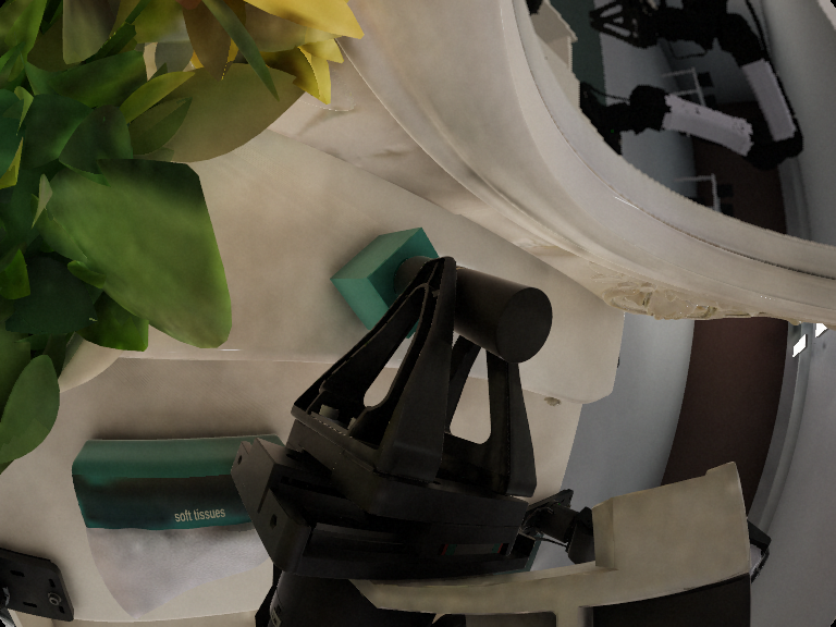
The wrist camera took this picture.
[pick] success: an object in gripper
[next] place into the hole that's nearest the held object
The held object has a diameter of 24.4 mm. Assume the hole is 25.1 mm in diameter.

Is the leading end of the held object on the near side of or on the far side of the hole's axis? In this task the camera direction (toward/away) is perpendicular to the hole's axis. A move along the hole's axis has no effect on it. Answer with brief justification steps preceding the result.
Leading end at (417, 281), hole at (414, 282)
Gap along the axis ≈ 4.6 mm
Pushed straight in, it lands at (411, 281)
Its miss has a component of 2.8 px to the near side
Scale that way ≈ 1.63 px/mm
Offset = 2.8 / 1.63 = 1.7 mm
Answer: Near side
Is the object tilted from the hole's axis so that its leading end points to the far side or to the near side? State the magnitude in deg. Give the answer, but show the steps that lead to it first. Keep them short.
Leading end at (417, 281)
50 mm back along its center line: (480, 307)
If it were straight, that would be at (500, 282)
The difference has a component of 16.3 px to the near side
At about 1.75 px/mm, that's 16.3 / 1.75 = 9.3 mm
Its rear end leans asin(9.3 / 50) = 11° that way, so its leading end points to the far side
Answer: Far side, 11°
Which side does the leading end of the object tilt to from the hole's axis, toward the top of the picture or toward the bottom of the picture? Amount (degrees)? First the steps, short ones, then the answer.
Leading end at (417, 281)
50 mm back along its center line: (480, 307)
If it were straight, that would be at (500, 282)
The difference has a component of 25.1 px toward the bottom of the picture
At about 2.74 px/mm, that's 25.1 / 2.74 = 9.2 mm
Its rear end leans asin(9.2 / 50) = 11° that way, so its leading end points toward the top of the picture
Answer: Up, 11°
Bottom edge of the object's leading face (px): (415, 306)
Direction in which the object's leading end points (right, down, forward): [-0.45, -0.26, 0.85]
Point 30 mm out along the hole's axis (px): (457, 282)
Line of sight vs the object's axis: 29°
